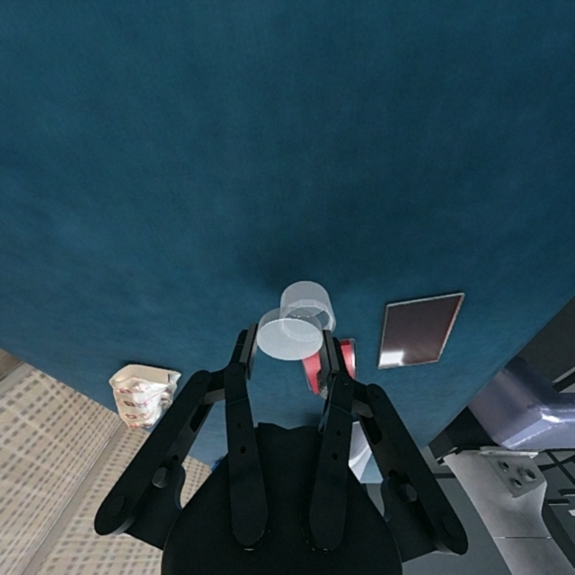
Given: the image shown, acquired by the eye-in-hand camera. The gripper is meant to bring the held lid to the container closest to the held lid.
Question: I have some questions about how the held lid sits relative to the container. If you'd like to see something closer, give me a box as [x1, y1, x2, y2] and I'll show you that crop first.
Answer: [250, 230, 390, 370]
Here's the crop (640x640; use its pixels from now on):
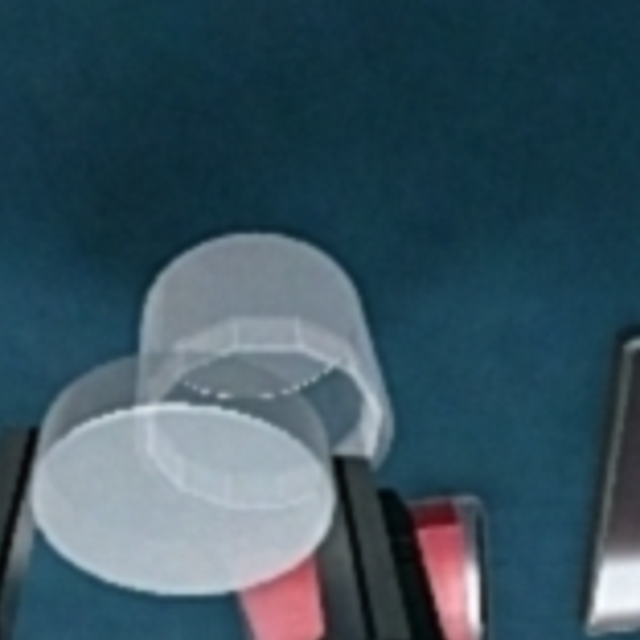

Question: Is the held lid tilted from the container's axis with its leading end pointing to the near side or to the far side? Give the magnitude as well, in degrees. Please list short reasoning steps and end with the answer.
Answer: Leading end at (183, 456)
10 mm back along its center line: (181, 500)
If it were straight, that would be at (183, 500)
The difference has a component of 0.6 px to the far side
At about 3.65 px/mm, that's 0.6 / 3.65 = 0.2 mm
Its back end leans asin(0.2 / 10) = 1° that way, so its leading end points to the near side
So: 1° to the near side

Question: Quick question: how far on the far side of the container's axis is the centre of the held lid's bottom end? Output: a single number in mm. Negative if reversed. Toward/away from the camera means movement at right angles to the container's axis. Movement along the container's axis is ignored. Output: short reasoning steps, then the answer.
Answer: Leading end at (183, 456), container at (262, 433)
Gap along the axis ≈ 9.4 mm
Pushed straight on, it lands at (183, 420)
Its miss has a component of 16.7 px to the near side
Scale that way ≈ 3.51 px/mm
Offset = 16.7 / 3.51 = 4.8 mm
So: -4.8

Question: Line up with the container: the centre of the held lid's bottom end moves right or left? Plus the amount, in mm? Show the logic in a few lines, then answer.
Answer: Leading end at (183, 456), container at (262, 433)
Gap along the axis ≈ 9.4 mm
Pushed straight on, it lands at (183, 420)
Its miss has a component of 78.5 px left
Scale that way ≈ 5.02 px/mm
Offset = 78.5 / 5.02 = 15.6 mm
So: 15.6 mm right
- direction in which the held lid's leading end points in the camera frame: [0.04, -0.59, 0.81]
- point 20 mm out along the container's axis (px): (271, 516)
